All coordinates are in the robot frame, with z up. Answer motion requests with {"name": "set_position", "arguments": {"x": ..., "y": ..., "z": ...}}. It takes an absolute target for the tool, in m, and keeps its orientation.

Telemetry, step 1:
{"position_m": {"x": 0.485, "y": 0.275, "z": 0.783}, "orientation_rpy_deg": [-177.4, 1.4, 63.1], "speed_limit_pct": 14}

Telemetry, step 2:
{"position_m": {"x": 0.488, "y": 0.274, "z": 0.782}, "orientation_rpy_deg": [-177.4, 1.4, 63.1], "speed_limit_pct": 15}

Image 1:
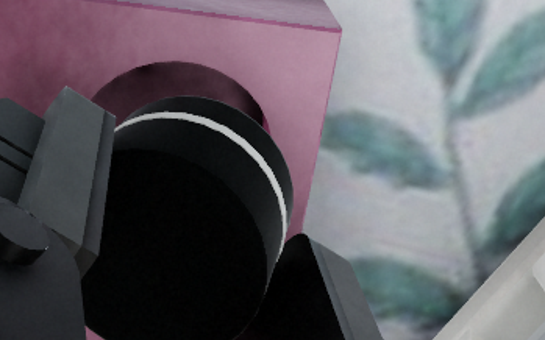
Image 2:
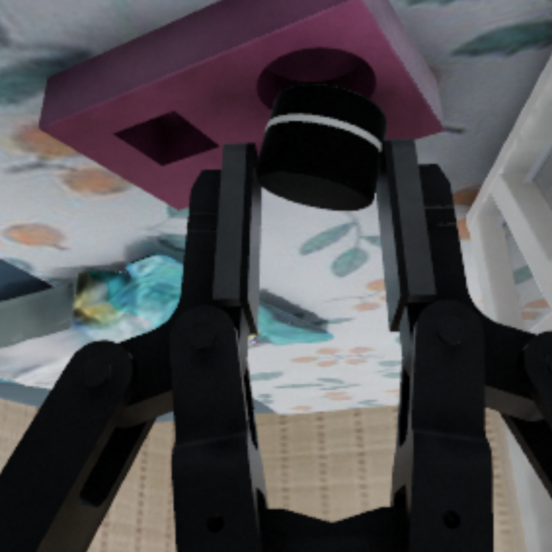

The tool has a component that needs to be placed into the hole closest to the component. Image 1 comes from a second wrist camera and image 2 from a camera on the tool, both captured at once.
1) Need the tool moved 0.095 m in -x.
{"name": "set_position", "arguments": {"x": 0.393, "y": 0.274, "z": 0.782}}
